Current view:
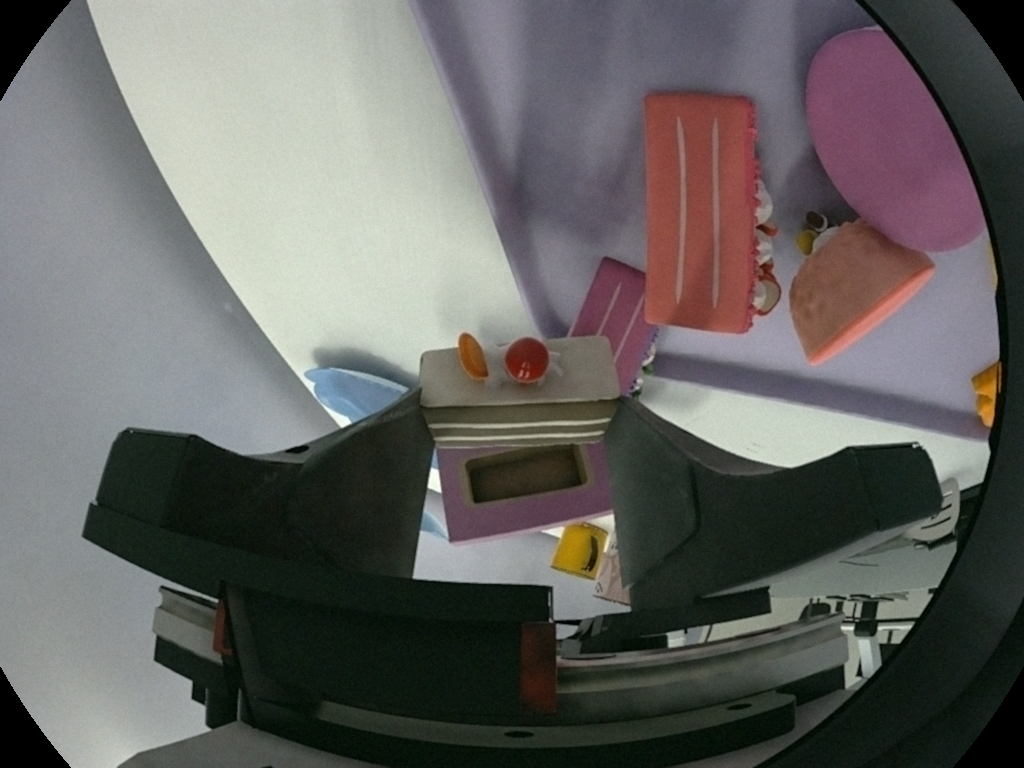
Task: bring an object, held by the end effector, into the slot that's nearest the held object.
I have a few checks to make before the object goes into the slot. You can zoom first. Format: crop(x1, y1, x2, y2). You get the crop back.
crop(350, 300, 620, 570)
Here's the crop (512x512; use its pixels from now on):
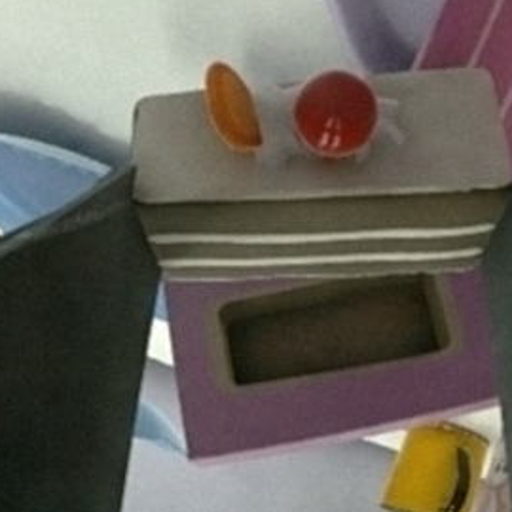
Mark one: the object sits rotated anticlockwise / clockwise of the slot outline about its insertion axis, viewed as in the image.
clockwise
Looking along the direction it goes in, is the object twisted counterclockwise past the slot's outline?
No.
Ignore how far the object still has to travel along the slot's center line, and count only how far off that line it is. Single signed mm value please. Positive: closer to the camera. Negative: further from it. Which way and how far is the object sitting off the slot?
-2
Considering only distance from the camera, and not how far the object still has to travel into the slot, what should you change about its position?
Move it closer to the camera
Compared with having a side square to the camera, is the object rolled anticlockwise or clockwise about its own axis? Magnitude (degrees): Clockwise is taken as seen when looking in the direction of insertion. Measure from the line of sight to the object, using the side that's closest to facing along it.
anticlockwise, 6°
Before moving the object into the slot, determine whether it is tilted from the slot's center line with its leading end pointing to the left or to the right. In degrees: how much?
left, 1°
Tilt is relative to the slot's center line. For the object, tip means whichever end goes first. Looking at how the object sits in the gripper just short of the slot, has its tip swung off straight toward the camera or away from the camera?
Its tip has swung 3° toward the camera.
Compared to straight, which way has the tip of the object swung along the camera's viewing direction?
Toward the camera
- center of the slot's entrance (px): (333, 326)
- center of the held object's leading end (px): (315, 223)
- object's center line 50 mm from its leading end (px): (321, 80)
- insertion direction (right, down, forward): [0.02, 0.46, 0.89]
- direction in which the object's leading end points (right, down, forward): [-0.01, 0.51, 0.86]
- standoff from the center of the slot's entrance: 75 mm
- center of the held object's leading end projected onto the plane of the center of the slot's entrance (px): (317, 320)
